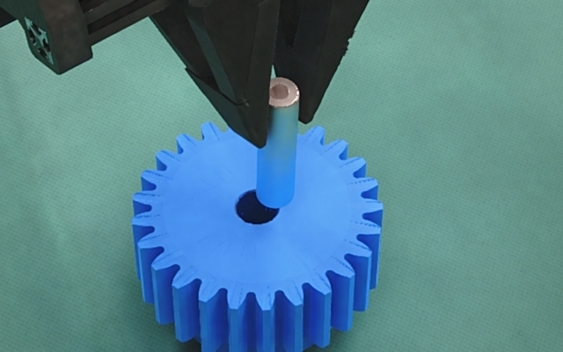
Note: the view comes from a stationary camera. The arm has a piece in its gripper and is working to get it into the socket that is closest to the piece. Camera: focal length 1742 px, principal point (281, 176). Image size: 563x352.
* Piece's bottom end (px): (275, 193)
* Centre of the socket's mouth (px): (257, 206)
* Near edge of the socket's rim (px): (257, 223)
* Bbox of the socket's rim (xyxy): [236, 190, 278, 223]
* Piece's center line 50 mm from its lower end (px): (279, 92)
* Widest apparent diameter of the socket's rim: 42 px
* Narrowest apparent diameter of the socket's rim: 33 px
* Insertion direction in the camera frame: [0.00, 0.64, 0.77]
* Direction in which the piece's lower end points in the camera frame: [-0.03, 0.60, 0.80]
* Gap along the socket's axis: 11 mm
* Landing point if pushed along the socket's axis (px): (275, 215)
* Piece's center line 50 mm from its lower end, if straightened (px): (274, 86)
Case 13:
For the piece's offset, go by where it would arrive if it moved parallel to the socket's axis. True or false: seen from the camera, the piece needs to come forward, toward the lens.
False
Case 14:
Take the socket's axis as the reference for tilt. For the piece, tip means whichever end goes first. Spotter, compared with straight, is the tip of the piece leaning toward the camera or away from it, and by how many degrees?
Away from the camera, 3°
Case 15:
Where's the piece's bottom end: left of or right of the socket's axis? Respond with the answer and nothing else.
Right
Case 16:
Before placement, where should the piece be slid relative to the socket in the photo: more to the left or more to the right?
It should be slid more to the left.
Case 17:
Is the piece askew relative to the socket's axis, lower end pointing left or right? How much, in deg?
Left, 1°
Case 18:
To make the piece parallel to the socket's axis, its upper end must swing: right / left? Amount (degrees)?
Left, 1°
